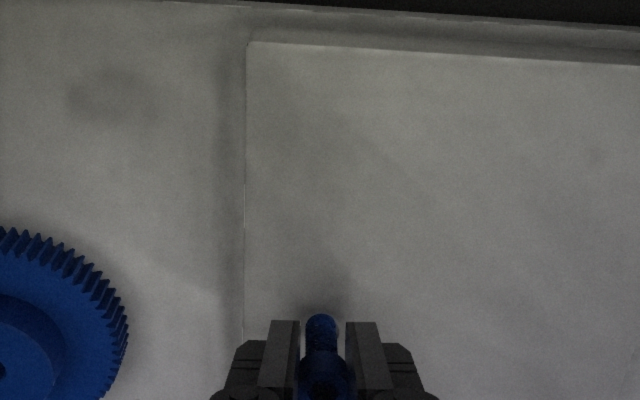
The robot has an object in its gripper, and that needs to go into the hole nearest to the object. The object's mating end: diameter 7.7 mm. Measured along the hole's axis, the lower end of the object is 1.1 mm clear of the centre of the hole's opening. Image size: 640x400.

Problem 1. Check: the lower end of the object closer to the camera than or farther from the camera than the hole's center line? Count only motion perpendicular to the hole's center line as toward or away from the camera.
closer

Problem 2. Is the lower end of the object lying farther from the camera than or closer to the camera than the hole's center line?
closer

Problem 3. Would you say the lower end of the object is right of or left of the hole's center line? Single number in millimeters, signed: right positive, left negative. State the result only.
0

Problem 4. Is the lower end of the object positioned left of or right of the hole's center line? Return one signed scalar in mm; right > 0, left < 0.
0

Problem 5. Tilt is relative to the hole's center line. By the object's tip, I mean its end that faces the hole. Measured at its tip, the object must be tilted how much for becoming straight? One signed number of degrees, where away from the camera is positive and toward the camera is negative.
-5°

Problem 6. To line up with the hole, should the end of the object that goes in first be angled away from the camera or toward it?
toward

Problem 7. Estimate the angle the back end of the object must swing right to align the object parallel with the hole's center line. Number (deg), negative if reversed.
-1

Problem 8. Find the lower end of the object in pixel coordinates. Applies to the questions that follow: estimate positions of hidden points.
(320, 325)

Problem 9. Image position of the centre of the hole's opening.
(321, 332)

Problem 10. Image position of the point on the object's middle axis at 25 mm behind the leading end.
(322, 389)

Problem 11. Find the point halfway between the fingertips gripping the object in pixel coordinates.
(323, 373)

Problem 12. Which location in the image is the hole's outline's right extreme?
(338, 332)

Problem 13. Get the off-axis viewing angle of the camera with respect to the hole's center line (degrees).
39°

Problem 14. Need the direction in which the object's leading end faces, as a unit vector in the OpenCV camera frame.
[-0.02, -0.39, 0.92]

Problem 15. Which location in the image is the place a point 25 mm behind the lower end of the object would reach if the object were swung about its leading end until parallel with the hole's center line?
(321, 397)
